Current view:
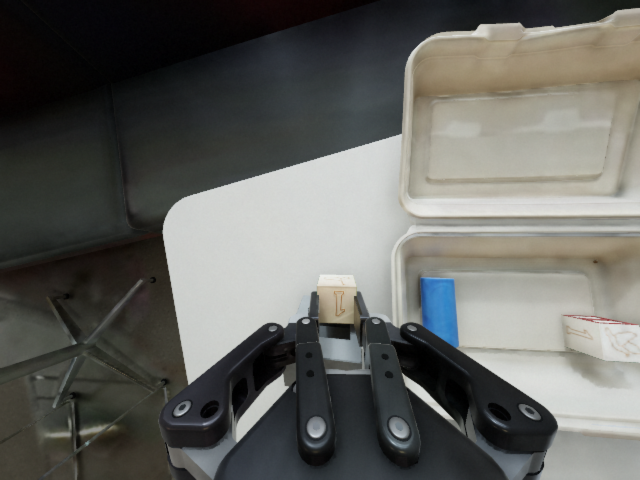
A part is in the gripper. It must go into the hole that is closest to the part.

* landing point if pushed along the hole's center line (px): [336, 319]
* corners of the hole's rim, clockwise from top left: [316, 309], [350, 312], [350, 340], [309, 336]
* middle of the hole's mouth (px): [331, 323]
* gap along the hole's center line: 5.3 mm
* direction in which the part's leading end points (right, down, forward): [0.01, 0.99, 0.11]
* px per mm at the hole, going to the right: 1.2
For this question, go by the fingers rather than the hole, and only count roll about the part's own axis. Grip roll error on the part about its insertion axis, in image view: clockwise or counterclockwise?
clockwise
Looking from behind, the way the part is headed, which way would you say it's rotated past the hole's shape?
Counterclockwise.
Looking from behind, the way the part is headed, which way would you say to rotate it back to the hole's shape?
Clockwise.
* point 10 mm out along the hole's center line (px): [331, 313]
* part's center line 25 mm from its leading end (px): [336, 285]
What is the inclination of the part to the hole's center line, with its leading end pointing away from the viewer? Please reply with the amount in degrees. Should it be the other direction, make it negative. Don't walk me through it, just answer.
-13
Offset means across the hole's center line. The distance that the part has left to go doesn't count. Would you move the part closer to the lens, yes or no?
Yes
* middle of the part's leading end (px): [336, 314]
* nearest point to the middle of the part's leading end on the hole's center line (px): [331, 318]
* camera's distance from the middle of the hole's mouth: 18.0 cm
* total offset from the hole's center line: 6.0 mm
